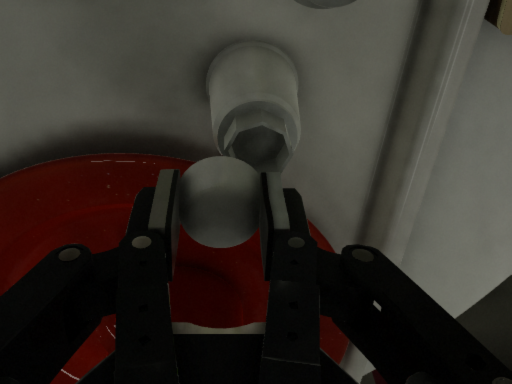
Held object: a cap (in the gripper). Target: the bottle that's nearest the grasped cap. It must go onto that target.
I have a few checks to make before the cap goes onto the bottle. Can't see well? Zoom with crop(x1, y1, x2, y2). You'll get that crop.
crop(60, 30, 320, 290)
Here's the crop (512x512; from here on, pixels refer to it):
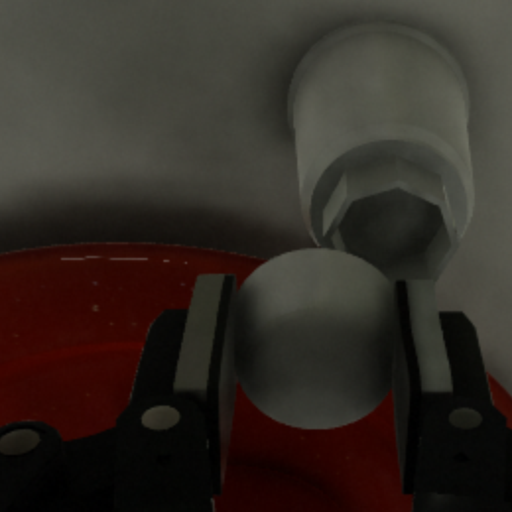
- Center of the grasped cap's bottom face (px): (317, 323)
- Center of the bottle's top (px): (392, 241)
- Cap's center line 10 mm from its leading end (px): (317, 354)
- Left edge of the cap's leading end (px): (231, 327)
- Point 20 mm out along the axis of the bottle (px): (397, 298)
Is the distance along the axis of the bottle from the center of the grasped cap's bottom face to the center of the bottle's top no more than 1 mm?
No
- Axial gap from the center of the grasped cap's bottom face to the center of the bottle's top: 14.2 mm
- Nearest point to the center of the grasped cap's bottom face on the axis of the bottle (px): (396, 281)
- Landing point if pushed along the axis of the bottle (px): (318, 283)
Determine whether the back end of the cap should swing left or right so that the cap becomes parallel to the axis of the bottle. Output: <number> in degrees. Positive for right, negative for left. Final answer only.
0
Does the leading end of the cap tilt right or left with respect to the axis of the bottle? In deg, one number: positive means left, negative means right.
0
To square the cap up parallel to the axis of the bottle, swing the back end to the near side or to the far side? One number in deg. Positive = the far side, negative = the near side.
1
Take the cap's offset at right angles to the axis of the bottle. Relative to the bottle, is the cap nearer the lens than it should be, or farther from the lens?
Farther
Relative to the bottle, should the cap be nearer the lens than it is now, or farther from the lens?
Nearer
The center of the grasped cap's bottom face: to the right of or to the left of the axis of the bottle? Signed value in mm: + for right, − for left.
-14.8
